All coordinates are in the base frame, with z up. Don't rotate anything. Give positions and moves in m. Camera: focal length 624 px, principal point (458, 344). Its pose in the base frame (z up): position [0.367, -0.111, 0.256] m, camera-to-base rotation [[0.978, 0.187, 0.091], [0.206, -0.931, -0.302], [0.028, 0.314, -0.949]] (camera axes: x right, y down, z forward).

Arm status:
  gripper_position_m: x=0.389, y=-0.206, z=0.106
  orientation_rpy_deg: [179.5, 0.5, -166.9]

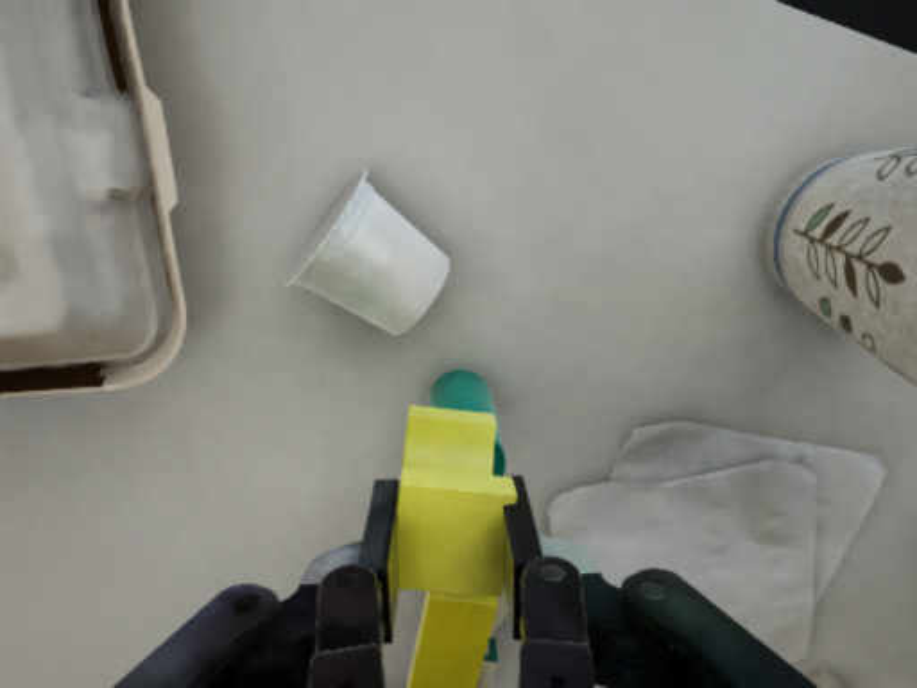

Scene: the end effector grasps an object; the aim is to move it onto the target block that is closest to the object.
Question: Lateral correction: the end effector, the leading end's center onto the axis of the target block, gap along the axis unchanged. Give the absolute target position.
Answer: x=0.397, y=-0.212, z=0.106
